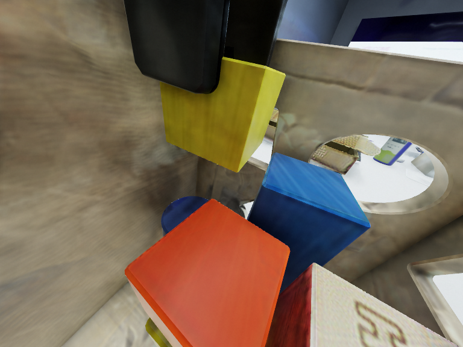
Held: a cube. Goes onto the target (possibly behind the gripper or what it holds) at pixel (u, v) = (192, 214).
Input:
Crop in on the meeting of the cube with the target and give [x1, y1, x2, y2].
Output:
[80, 0, 360, 280]
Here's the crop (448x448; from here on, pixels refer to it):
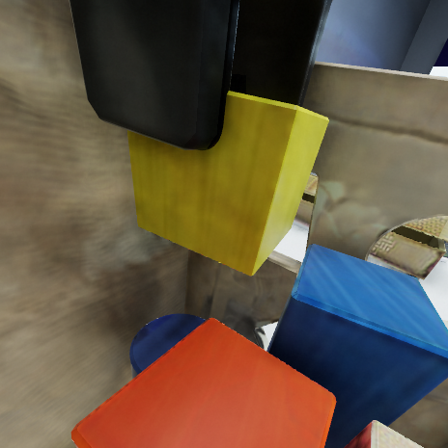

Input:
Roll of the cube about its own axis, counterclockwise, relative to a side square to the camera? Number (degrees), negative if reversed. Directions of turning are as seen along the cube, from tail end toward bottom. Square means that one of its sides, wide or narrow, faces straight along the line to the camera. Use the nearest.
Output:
-26

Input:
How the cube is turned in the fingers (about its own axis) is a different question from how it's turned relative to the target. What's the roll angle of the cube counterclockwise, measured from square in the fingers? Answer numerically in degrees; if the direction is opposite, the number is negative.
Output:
4

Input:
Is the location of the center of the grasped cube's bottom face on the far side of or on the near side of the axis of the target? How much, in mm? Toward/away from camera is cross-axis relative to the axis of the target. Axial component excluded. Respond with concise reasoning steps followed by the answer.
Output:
Bottom at (223, 228), target at (179, 342)
Gap along the axis ≈ 38.2 mm
Pushed straight on, it lands at (207, 329)
Its miss has a component of 15.0 px to the far side
Scale that way ≈ 2.32 px/mm
Offset = 15.0 / 2.32 = 6.5 mm
Answer: 6.5 mm to the far side

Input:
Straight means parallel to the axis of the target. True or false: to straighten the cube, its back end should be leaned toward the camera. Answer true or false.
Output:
false

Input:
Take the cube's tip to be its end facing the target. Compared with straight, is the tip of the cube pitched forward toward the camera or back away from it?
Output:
The tip is pitched back away from the camera.

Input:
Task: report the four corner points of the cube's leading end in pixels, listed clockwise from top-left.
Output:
(136, 227), (207, 199), (290, 229), (251, 278)

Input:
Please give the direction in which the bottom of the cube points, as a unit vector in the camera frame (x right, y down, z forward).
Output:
[-0.18, 0.78, 0.60]

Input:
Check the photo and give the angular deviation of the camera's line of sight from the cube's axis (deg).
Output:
64

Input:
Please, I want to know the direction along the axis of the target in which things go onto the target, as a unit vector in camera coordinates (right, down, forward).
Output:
[-0.19, 0.82, 0.54]

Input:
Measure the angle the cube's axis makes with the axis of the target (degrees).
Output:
4
